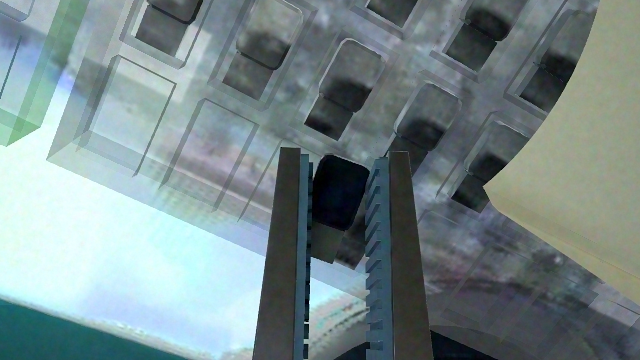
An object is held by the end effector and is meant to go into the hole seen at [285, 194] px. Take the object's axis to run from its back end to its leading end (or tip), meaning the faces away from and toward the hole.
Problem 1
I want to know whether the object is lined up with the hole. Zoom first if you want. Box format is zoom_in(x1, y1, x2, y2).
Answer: zoom_in(160, 0, 460, 300)
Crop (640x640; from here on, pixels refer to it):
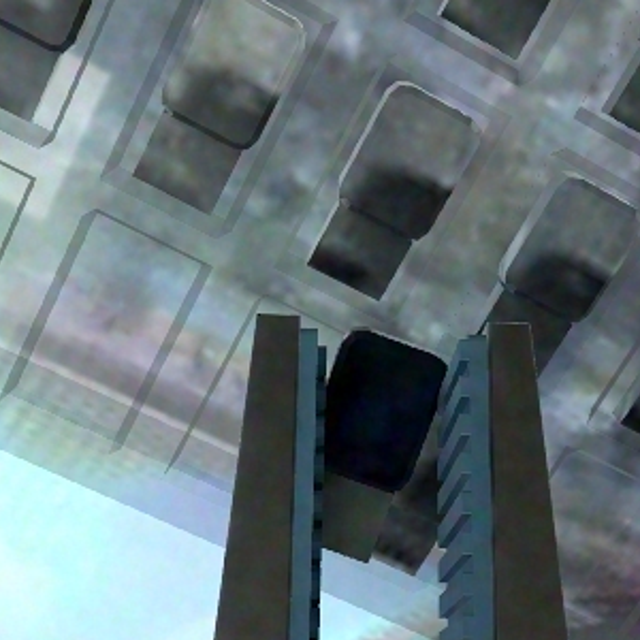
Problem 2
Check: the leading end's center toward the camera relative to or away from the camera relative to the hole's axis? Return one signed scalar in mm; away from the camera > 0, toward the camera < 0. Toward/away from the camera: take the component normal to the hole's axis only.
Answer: -5
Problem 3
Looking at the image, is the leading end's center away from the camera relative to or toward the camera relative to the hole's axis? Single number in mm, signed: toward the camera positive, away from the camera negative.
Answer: 5
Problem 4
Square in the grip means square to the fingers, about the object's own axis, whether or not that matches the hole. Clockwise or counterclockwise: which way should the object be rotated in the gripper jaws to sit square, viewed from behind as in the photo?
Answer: Counterclockwise
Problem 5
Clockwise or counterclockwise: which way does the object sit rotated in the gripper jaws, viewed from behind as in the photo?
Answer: Clockwise
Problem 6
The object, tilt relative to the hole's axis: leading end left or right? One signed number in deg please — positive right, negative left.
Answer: 1.5
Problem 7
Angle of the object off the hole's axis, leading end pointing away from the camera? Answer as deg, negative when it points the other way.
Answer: 13.2
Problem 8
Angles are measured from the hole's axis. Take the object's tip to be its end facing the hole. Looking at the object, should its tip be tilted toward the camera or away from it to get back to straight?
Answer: toward
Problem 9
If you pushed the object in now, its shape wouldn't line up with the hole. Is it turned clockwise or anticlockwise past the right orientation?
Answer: It's turned anticlockwise past it.
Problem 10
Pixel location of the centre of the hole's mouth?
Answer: (267, 415)
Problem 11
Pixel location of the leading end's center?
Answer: (361, 438)
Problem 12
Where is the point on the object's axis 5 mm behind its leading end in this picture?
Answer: (362, 445)
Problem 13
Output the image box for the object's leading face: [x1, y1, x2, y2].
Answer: [287, 326, 443, 549]
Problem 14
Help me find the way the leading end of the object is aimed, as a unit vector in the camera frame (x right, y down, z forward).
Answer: [-0.01, -0.15, 0.99]
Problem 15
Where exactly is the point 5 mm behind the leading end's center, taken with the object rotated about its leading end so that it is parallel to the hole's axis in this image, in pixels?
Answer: (363, 454)
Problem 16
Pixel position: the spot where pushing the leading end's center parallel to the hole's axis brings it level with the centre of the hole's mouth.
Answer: (354, 385)
